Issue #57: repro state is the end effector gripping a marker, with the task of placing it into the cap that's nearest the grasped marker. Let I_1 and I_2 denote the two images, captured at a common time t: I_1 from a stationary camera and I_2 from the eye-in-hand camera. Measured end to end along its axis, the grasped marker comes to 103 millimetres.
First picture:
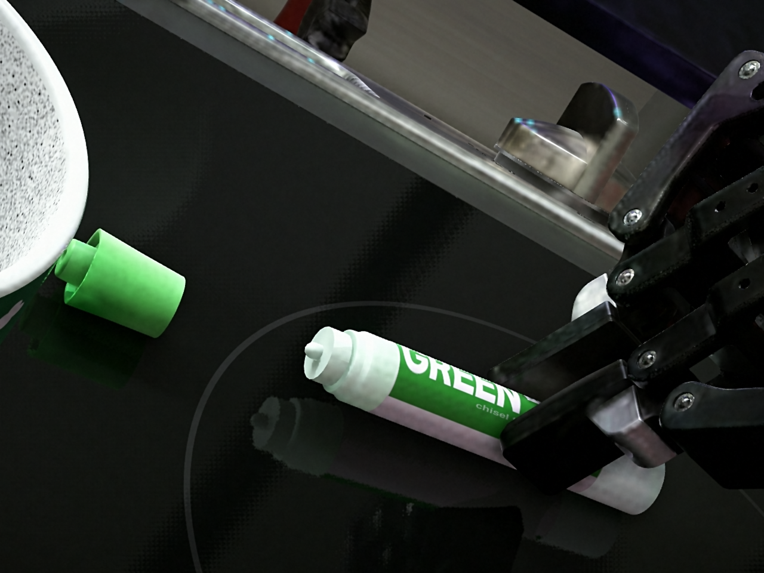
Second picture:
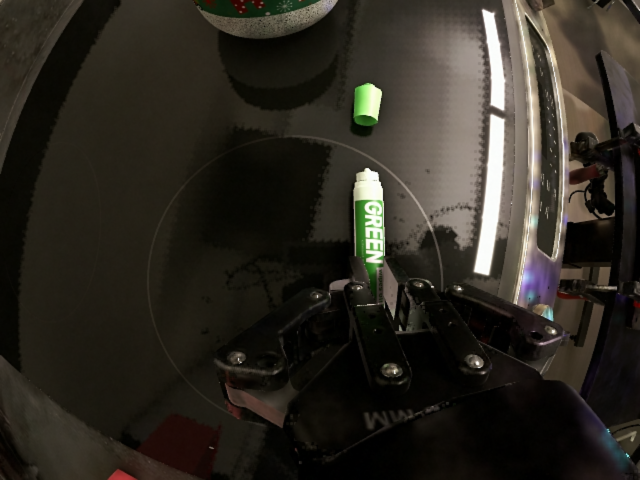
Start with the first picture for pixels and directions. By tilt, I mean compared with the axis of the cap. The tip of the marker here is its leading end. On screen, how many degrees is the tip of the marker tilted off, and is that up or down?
3.8°, down
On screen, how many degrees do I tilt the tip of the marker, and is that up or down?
3.8°, up
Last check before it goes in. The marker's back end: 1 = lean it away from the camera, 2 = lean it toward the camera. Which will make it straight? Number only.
2
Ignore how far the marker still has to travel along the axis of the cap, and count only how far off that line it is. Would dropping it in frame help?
Yes
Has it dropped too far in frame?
No
